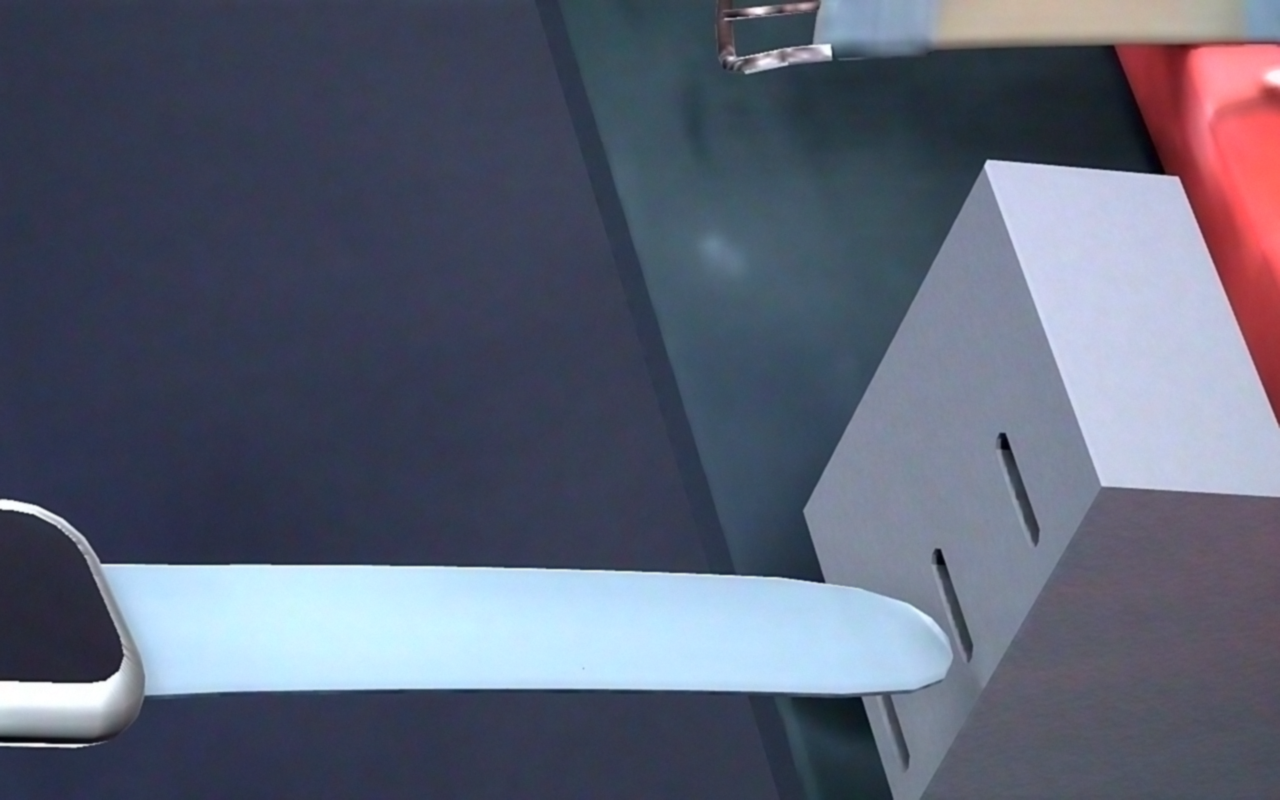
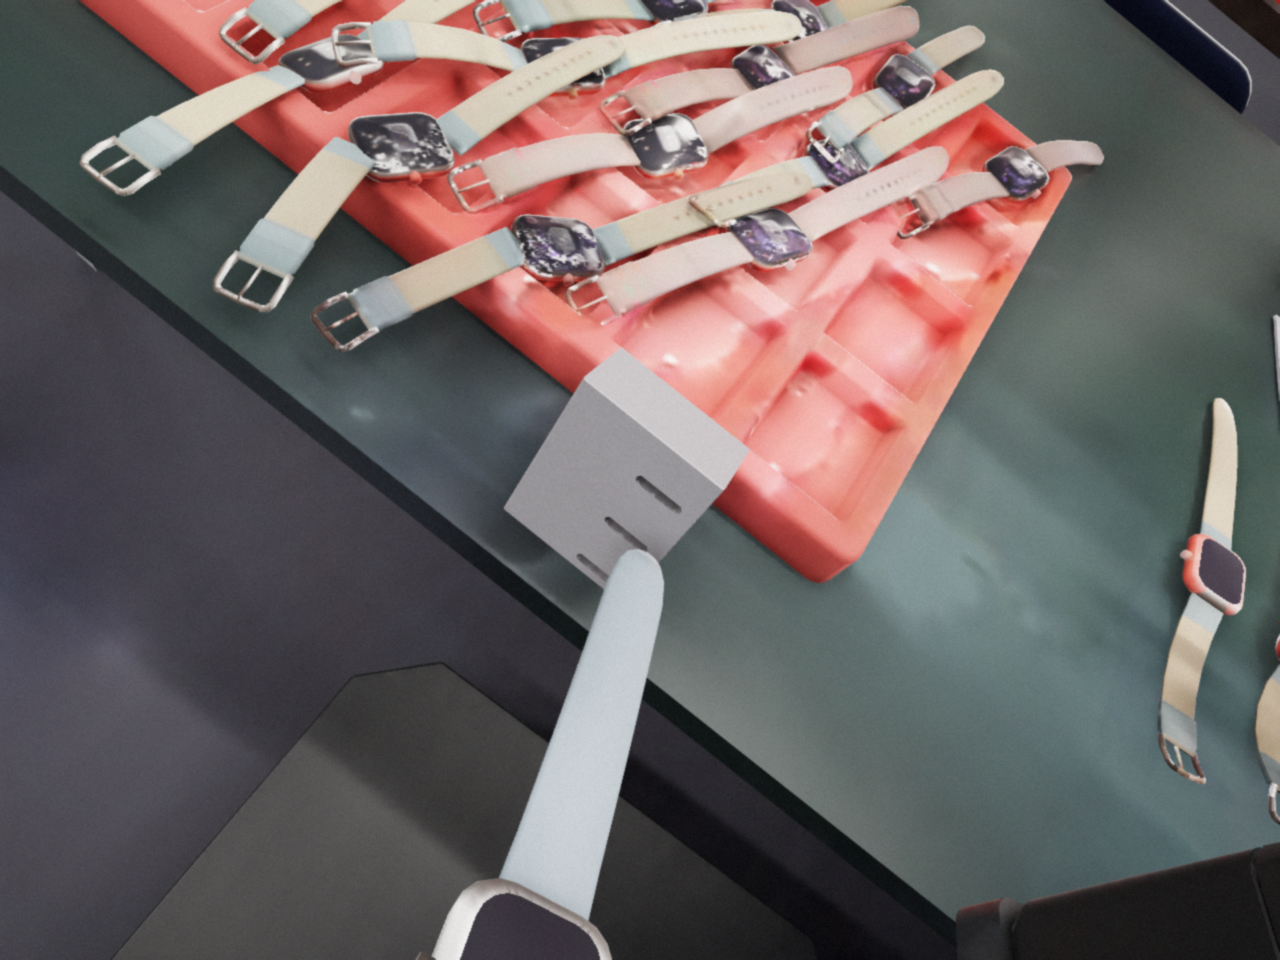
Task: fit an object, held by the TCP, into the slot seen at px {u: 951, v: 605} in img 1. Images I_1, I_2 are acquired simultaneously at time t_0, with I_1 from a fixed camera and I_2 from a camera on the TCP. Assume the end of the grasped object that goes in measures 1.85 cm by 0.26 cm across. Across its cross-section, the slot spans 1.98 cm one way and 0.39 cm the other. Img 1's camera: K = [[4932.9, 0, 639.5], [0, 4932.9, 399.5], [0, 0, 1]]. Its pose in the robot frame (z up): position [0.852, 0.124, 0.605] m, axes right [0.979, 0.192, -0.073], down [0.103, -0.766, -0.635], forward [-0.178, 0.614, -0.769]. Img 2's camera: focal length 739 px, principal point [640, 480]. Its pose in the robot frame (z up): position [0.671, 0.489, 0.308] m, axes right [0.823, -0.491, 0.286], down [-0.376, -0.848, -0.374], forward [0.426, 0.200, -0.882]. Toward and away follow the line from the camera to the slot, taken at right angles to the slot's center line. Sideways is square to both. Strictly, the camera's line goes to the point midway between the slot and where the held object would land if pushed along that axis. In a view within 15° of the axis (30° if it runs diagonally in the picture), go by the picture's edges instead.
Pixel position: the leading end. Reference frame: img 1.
[943, 643]
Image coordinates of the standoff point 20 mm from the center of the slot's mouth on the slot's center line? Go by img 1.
[820, 599]
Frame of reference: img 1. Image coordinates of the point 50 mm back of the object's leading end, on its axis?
[653, 634]
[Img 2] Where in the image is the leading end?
[645, 554]
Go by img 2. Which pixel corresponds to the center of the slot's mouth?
[625, 534]
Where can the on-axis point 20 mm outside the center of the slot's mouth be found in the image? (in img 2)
[602, 565]
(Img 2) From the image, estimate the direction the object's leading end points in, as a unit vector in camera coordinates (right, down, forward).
[0.16, -0.46, 0.88]
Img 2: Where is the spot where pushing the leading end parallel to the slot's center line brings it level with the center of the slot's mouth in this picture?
[651, 546]
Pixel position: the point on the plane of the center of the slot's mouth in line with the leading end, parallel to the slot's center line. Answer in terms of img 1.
[979, 644]
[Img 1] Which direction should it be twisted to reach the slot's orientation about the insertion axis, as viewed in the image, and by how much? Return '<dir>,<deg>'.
clockwise,2
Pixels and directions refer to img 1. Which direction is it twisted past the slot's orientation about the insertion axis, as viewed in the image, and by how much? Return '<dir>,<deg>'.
counterclockwise,2
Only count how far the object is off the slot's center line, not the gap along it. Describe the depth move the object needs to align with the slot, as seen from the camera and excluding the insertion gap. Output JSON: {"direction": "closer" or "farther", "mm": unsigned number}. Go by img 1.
{"direction": "farther", "mm": 9}
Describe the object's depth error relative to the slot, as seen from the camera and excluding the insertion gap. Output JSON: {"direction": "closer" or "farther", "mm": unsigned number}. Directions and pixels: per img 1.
{"direction": "closer", "mm": 9}
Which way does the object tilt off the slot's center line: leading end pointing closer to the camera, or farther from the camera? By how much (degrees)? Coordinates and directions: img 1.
Farther, 15 degrees
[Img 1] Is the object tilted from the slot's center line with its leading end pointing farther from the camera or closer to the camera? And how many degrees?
Farther, 15 degrees
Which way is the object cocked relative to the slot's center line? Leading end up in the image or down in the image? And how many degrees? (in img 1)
Up, 1 degree
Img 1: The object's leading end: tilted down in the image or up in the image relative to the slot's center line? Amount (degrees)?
Up, 1 degree
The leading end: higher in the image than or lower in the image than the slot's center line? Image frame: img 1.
Lower
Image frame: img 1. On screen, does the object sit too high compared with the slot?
No
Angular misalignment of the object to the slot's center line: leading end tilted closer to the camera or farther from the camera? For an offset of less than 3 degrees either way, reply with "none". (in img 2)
Farther
